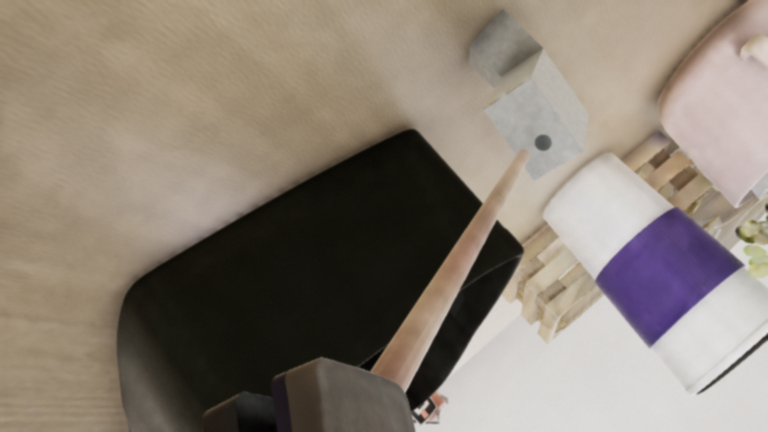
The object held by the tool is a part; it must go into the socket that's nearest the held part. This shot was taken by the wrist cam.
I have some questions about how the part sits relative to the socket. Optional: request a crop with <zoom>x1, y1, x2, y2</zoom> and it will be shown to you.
<zoom>480, 80, 580, 180</zoom>
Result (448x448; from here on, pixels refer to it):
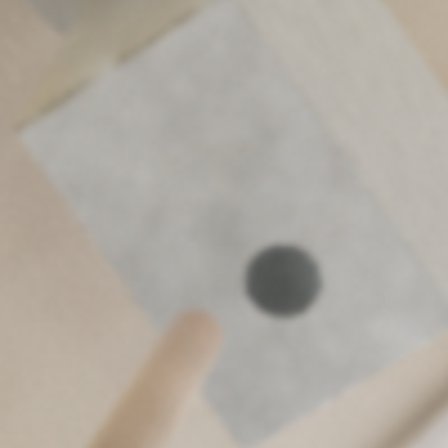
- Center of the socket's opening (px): [283, 281]
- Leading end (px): [195, 334]
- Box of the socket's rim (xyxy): [245, 244, 321, 317]
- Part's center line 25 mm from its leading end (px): [141, 425]
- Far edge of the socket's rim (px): [271, 316]
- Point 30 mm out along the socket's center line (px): [242, 416]
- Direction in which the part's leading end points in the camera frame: [0.28, -0.30, 0.91]
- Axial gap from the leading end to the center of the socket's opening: 8.4 mm
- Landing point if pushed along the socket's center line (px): [208, 298]
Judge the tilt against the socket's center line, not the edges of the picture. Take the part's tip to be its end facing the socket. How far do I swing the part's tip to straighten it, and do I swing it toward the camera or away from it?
3°, toward the camera
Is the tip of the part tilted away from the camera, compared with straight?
Yes
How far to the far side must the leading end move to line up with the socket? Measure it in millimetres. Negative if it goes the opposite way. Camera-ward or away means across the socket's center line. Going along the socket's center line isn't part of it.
-2.9
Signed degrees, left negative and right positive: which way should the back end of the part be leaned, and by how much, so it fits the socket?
+3°
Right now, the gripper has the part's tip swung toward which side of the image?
Right
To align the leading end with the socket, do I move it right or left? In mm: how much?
Right, 4.7 mm
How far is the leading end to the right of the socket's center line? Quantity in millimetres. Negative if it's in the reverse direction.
-4.7
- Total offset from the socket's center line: 5.5 mm
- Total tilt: 5 deg
